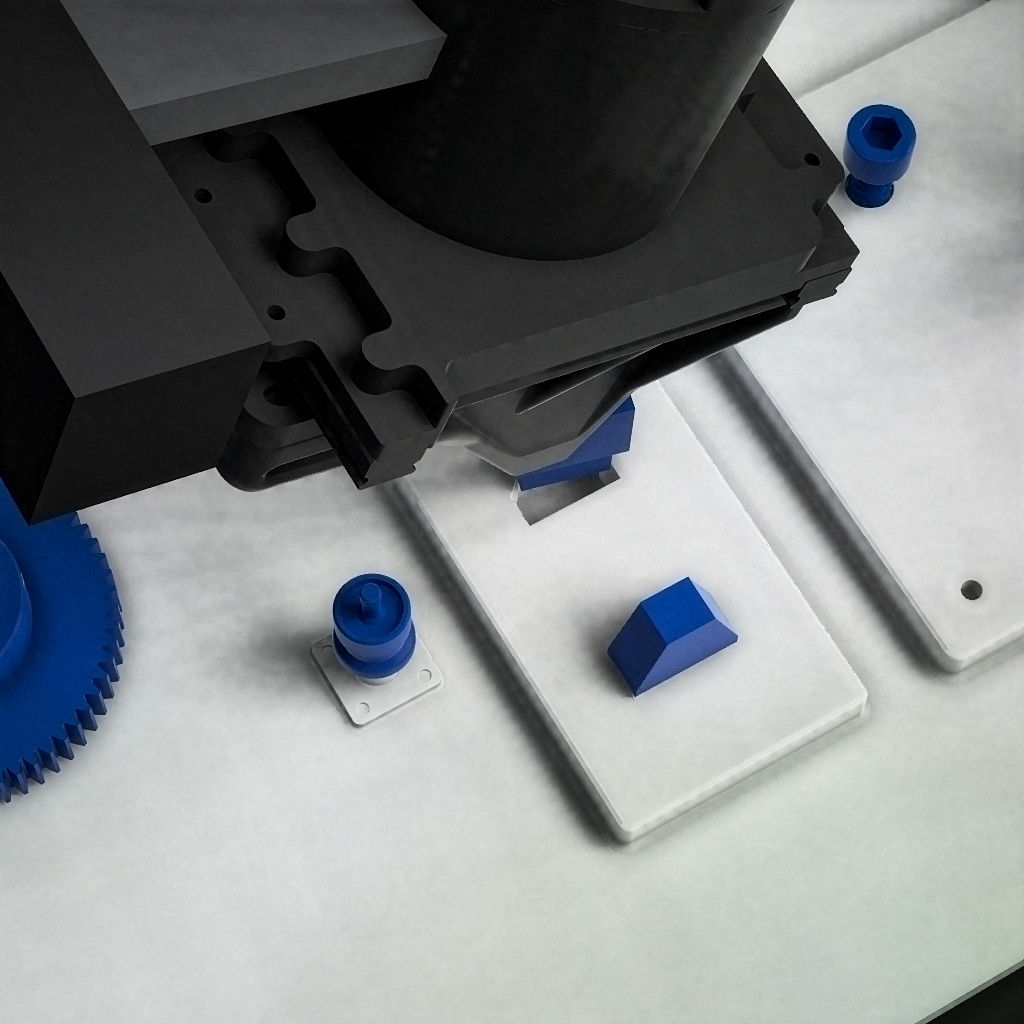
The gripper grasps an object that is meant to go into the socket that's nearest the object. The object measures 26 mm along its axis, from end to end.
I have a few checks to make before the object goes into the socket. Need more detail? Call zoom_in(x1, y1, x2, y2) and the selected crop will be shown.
zoom_in(490, 370, 680, 560)
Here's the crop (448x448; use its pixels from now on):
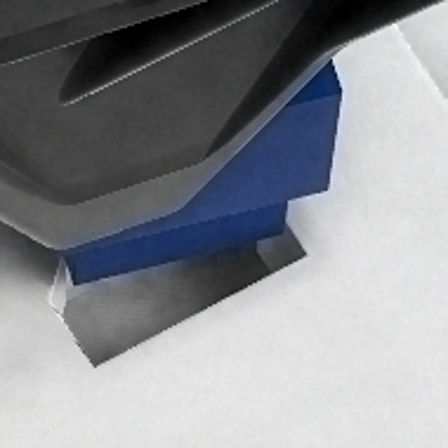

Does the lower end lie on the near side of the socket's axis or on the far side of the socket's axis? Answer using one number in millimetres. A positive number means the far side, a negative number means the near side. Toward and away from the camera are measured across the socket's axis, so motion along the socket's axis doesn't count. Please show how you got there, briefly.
Lower end at (164, 214), socket at (166, 257)
Gap along the axis ≈ 0.5 mm
Pushed straight in, it lands at (164, 217)
Its miss has a component of 40.0 px to the far side
Scale that way ≈ 12.01 px/mm
Offset = 40.0 / 12.01 = 3.3 mm
Answer: 3.3

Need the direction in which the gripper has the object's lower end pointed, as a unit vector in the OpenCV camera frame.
[-0.03, 0.42, 0.91]

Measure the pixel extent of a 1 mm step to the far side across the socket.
12.0

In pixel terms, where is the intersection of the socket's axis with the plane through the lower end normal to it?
(166, 254)
